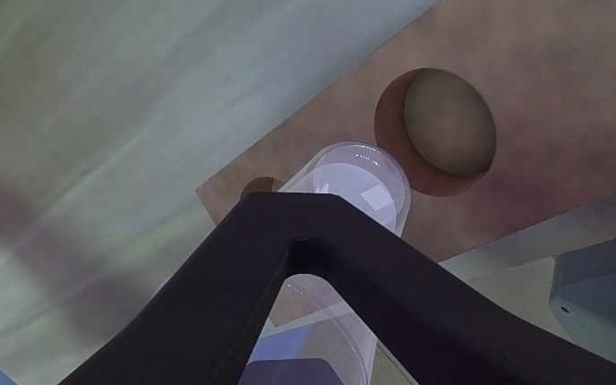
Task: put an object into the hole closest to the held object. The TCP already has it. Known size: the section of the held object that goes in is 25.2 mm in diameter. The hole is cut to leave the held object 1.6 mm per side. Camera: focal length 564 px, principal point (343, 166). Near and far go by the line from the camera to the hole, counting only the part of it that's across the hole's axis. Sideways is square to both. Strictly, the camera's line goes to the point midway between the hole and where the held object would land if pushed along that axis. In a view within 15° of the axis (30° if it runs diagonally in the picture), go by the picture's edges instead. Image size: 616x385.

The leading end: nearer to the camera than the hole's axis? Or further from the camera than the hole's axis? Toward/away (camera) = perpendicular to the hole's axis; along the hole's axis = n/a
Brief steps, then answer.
Leading end at (358, 188), hole at (431, 134)
Gap along the axis ≈ 8.7 mm
Pushed straight in, it lands at (378, 175)
Its miss has a component of 66.5 px further from the camera
Scale that way ≈ 3.78 px/mm
Offset = 66.5 / 3.78 = 17.6 mm
=> Further

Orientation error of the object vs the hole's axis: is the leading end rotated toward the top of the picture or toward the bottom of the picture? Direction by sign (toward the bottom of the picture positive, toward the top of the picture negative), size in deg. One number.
-13

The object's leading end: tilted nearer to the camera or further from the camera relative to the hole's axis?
Further

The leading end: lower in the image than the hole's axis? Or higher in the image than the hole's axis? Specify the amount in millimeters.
1.6 mm lower
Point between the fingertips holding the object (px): (289, 291)
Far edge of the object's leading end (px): (321, 213)
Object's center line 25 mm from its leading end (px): (321, 249)
